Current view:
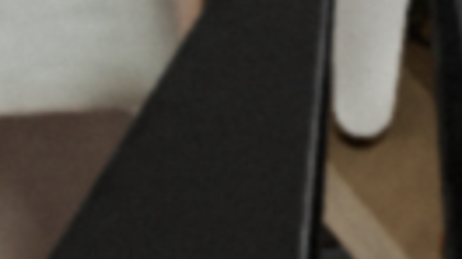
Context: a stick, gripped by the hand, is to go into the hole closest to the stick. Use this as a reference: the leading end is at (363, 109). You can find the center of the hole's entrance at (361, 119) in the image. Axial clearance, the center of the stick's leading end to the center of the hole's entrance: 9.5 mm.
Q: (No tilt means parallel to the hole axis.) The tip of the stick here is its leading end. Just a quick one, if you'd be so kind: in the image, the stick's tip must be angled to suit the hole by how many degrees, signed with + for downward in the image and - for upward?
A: -3°
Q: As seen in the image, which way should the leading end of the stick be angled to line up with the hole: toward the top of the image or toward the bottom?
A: top
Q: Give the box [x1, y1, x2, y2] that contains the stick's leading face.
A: [334, 81, 392, 137]
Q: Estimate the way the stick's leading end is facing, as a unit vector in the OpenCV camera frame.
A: [0.03, 0.42, 0.91]
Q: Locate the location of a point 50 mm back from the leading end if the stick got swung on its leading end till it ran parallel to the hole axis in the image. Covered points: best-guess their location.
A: (386, 34)
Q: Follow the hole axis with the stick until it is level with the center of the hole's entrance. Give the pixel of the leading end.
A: (360, 120)
